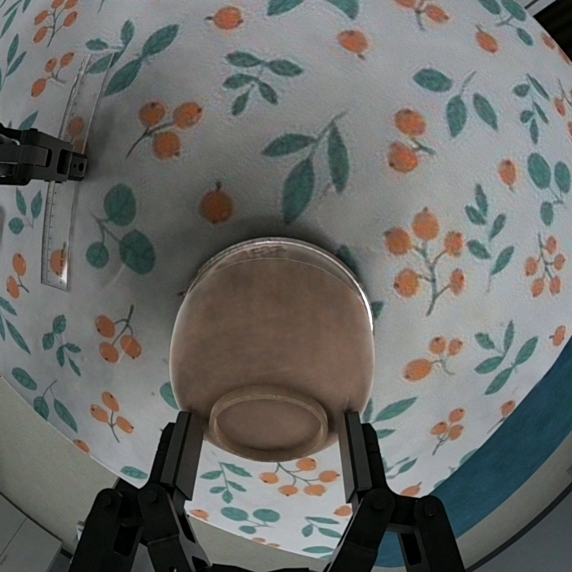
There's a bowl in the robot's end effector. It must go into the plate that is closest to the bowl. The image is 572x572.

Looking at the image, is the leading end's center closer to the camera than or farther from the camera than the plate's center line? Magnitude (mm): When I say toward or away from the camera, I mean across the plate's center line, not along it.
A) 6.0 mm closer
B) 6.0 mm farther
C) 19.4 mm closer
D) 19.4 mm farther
A

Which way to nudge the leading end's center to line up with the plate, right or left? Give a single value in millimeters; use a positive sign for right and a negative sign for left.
0.5

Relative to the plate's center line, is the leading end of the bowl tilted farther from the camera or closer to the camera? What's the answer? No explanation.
Closer
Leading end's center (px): [272, 352]
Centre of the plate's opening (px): [274, 341]
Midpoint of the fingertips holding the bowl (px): [268, 425]
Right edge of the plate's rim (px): [368, 348]
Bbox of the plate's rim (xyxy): [181, 244, 369, 417]
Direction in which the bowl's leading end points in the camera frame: [0.00, -0.44, 0.90]
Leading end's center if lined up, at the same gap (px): [272, 361]
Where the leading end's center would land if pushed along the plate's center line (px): [274, 333]
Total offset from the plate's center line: 6.0 mm
